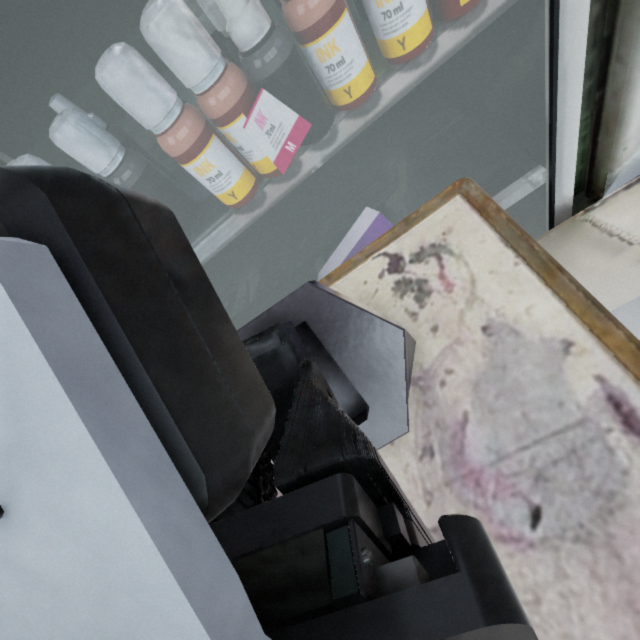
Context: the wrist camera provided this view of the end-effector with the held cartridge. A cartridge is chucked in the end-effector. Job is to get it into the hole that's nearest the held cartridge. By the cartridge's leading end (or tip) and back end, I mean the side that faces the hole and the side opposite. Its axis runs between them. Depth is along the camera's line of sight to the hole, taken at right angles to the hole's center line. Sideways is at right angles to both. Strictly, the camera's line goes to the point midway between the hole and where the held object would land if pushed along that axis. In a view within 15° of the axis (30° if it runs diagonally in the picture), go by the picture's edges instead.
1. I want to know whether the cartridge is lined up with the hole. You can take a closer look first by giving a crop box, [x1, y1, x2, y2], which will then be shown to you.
[130, 260, 400, 530]
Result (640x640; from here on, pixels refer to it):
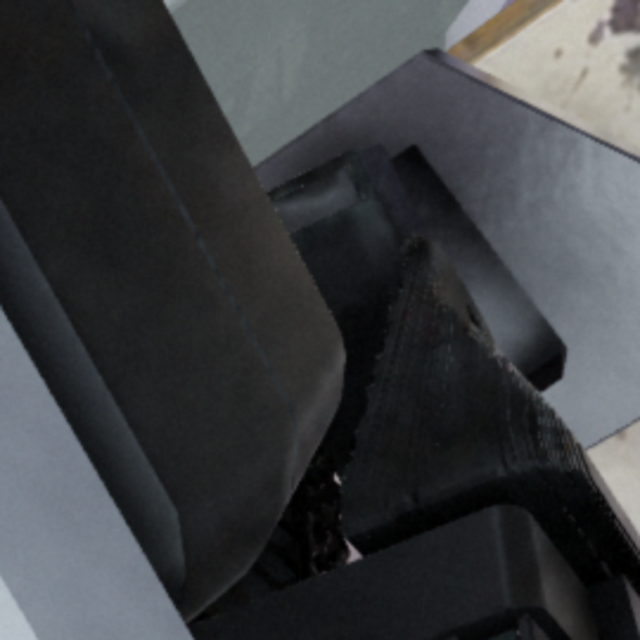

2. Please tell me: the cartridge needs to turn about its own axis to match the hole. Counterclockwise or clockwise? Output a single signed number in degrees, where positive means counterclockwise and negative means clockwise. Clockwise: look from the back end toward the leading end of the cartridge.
8.0

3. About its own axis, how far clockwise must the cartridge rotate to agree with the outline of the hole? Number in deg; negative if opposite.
-8.0

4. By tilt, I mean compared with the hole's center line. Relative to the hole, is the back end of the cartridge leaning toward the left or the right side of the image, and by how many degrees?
Toward the left side, 4.6 degrees

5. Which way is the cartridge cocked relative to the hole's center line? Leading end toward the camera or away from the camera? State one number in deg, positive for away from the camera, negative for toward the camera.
2.9

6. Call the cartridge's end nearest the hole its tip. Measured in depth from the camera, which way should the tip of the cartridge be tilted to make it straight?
Toward the camera
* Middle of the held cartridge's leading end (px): (385,300)
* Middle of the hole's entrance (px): (440,297)
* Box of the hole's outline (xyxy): [300, 144, 563, 444]
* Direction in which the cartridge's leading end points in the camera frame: [0.16, -0.06, 0.99]
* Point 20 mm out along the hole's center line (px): (427,333)
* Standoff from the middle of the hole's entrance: 8.4 mm
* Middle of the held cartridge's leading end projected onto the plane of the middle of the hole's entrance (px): (393,287)
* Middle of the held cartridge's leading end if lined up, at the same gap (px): (435,311)
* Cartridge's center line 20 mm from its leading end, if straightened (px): (364,339)
